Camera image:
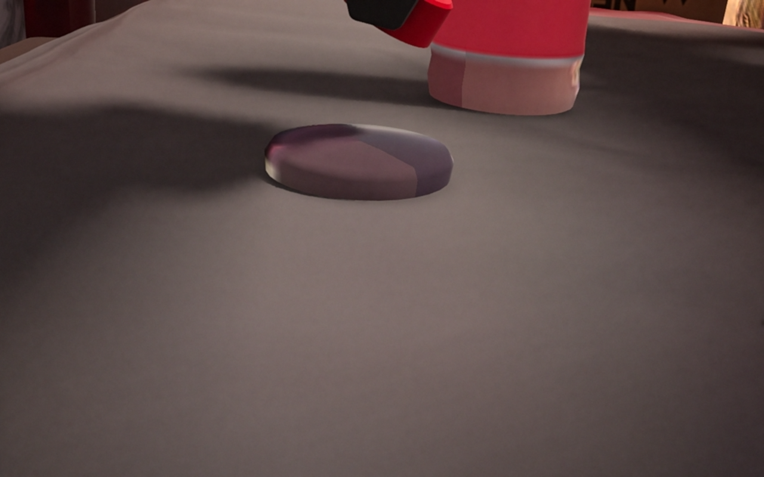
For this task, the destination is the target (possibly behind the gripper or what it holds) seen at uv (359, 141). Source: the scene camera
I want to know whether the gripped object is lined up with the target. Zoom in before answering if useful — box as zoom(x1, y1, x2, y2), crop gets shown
zoom(180, 0, 540, 360)
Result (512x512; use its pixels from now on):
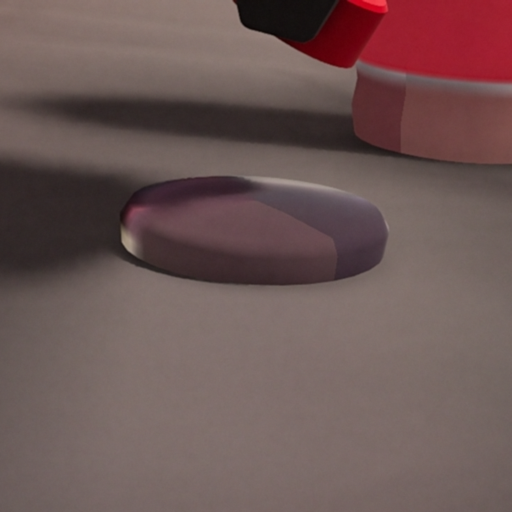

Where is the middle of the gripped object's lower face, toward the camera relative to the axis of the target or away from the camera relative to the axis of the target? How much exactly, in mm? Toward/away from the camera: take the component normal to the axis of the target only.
Away, 14.8 mm

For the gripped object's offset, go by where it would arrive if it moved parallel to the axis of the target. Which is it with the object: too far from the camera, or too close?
Too far from the camera, 14.8 mm.

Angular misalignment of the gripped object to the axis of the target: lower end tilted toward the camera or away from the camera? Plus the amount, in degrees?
Away, 8°

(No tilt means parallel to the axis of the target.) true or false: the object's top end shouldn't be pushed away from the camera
false

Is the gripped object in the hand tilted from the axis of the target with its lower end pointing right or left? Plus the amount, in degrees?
Left, 26°

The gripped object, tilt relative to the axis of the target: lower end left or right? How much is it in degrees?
Left, 26°

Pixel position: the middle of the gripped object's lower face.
[292, 26]

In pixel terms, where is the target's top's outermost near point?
[252, 235]

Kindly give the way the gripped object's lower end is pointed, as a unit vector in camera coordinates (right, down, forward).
[-0.50, 0.75, 0.43]

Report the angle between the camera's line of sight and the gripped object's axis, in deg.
77°

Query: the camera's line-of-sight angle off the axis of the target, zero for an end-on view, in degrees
76°

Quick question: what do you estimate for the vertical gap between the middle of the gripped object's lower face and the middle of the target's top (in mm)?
33.4 mm

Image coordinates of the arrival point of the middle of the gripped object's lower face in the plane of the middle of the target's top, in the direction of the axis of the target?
[281, 185]
